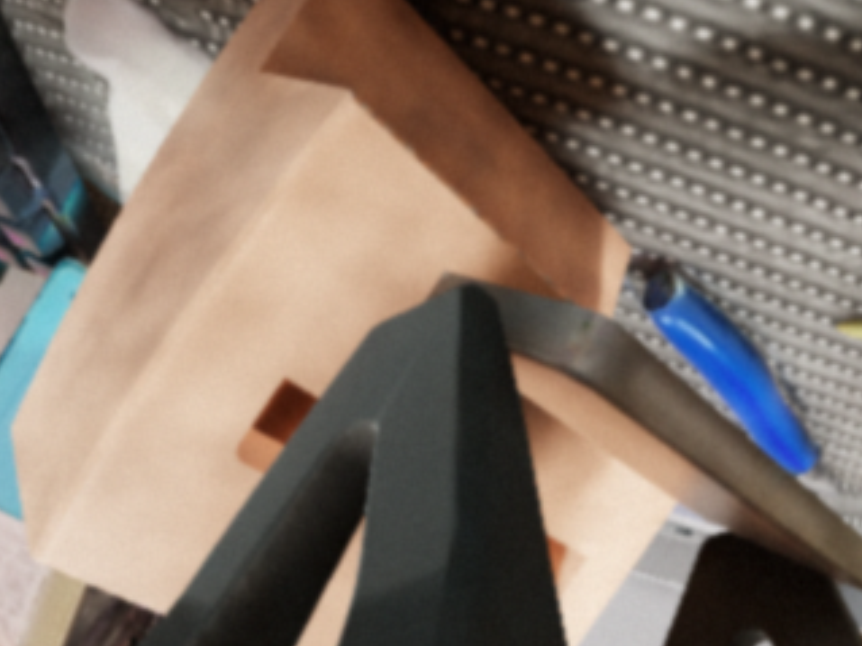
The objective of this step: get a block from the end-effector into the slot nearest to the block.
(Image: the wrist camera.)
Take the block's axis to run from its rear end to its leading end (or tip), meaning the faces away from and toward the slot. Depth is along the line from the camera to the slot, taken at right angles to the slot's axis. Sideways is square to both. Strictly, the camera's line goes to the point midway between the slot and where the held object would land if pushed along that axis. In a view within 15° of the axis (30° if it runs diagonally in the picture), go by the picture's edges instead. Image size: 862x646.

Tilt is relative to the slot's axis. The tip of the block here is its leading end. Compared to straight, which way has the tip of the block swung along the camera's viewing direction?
Away from the camera
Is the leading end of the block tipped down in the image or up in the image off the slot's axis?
down
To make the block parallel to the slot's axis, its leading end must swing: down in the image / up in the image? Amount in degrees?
up, 5°
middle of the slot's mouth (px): [438, 519]
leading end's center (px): [587, 418]
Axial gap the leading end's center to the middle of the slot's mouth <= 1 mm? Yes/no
no
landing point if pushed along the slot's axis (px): [522, 377]
